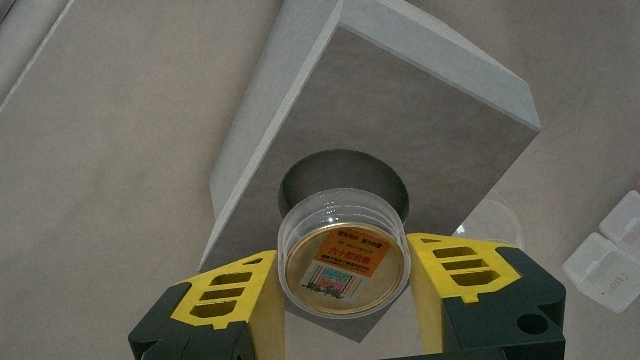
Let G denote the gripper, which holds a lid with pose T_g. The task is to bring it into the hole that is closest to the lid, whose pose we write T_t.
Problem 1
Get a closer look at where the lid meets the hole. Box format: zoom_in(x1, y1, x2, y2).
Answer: zoom_in(190, 100, 450, 360)
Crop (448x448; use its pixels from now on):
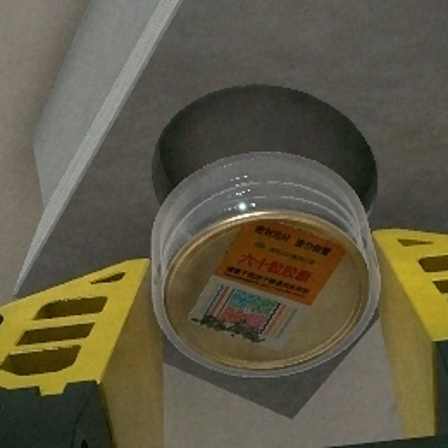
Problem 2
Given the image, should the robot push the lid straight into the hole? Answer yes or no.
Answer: No. Swing the lid's rear end 9° left and 3° away from the camera, pivoting on its leading end. Move the lid 2.5 mm toward the camera. Then guide it straight in.
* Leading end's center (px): (259, 241)
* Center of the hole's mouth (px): (263, 180)
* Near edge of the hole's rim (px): (276, 85)
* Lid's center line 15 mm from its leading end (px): (267, 296)
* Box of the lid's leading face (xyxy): [151, 150, 367, 323]
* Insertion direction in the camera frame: [0.11, -0.57, 0.82]
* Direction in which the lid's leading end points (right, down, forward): [-0.06, -0.54, 0.84]
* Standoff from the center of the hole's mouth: 14.5 mm
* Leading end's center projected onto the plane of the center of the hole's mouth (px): (266, 192)
